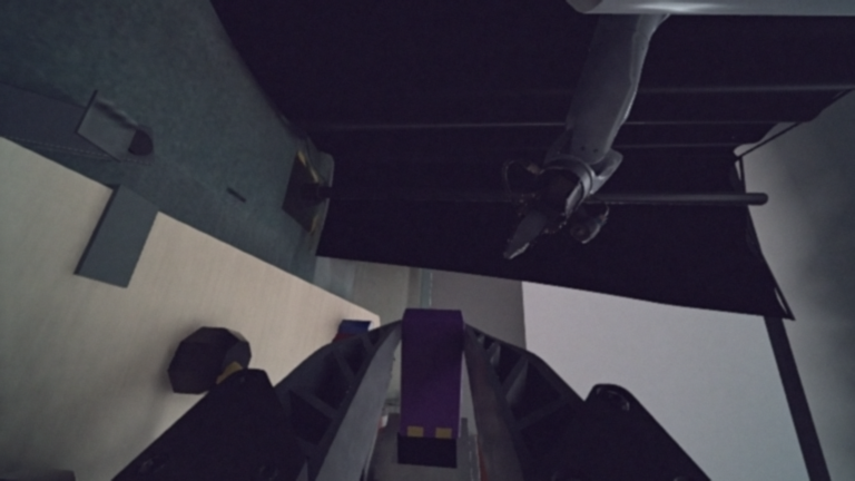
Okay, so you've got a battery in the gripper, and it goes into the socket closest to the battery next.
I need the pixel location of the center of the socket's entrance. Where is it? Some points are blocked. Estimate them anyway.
[425, 448]
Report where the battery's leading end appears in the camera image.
[429, 427]
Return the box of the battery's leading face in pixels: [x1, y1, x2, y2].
[398, 415, 459, 440]
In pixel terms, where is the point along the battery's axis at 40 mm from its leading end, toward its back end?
[432, 335]
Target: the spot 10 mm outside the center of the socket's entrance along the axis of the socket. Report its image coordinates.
[425, 429]
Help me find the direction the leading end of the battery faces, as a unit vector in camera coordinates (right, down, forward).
[-0.03, 0.99, 0.12]
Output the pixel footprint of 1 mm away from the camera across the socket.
2.4
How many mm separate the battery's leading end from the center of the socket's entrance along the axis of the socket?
4.7 mm
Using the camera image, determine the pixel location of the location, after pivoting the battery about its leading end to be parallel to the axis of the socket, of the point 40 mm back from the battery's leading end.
[430, 344]
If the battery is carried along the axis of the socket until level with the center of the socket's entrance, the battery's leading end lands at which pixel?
[429, 436]
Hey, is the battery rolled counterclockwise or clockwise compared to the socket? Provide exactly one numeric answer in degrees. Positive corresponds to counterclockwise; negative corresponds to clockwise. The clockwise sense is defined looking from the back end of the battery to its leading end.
2
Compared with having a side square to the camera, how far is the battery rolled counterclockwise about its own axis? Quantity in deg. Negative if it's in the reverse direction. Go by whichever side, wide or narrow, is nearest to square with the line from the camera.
0
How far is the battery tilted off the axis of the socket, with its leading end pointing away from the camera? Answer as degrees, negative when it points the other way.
-9
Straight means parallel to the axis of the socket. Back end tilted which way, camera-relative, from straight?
Away from the camera.
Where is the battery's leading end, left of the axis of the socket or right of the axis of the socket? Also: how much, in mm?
right, 1.8 mm
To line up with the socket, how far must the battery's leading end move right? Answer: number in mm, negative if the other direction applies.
-1.8
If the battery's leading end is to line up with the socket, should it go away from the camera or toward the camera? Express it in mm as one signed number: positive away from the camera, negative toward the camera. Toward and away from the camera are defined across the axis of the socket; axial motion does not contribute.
-5.5
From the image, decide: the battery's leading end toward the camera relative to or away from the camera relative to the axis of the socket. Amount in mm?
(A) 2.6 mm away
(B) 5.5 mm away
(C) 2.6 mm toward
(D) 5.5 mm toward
B
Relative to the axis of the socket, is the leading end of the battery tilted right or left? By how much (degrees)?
left, 1°
